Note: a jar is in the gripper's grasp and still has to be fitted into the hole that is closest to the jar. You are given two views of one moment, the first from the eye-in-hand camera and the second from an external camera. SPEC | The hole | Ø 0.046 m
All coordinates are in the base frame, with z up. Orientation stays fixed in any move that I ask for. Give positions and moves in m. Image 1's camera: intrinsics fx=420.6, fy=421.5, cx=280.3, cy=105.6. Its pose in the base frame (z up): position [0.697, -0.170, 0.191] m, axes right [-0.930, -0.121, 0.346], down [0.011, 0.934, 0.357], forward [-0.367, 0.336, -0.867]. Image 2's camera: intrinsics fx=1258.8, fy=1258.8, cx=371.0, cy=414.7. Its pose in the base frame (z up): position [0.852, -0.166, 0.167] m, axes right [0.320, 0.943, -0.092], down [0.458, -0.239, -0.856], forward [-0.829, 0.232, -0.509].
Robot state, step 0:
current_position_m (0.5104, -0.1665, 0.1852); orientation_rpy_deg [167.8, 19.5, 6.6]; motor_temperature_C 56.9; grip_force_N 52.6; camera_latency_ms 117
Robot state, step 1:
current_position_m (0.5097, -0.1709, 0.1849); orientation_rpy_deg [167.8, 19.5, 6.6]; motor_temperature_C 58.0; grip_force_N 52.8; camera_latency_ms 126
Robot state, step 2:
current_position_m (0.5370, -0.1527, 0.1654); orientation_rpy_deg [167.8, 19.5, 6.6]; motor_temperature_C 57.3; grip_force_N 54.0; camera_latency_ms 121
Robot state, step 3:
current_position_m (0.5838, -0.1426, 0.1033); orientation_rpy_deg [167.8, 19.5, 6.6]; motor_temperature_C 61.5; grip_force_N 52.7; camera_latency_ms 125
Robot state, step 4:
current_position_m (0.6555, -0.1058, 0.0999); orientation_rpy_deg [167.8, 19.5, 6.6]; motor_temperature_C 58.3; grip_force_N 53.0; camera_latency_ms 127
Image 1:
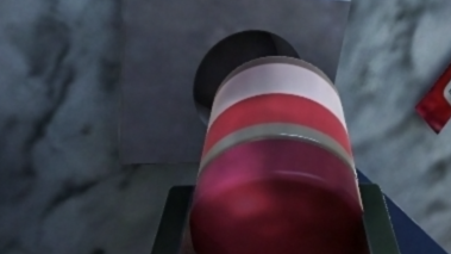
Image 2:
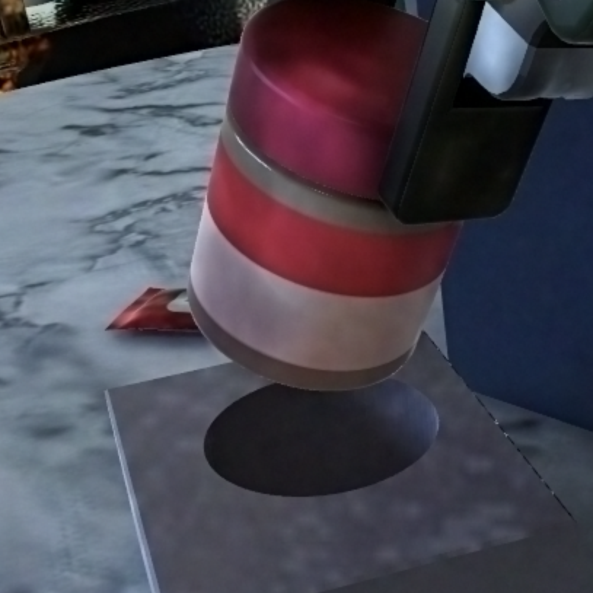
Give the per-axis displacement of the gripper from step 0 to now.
(0.1451, 0.0607, -0.0853)

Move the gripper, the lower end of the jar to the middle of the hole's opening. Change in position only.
(0.0021, 0.0005, -0.0236)

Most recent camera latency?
127 ms
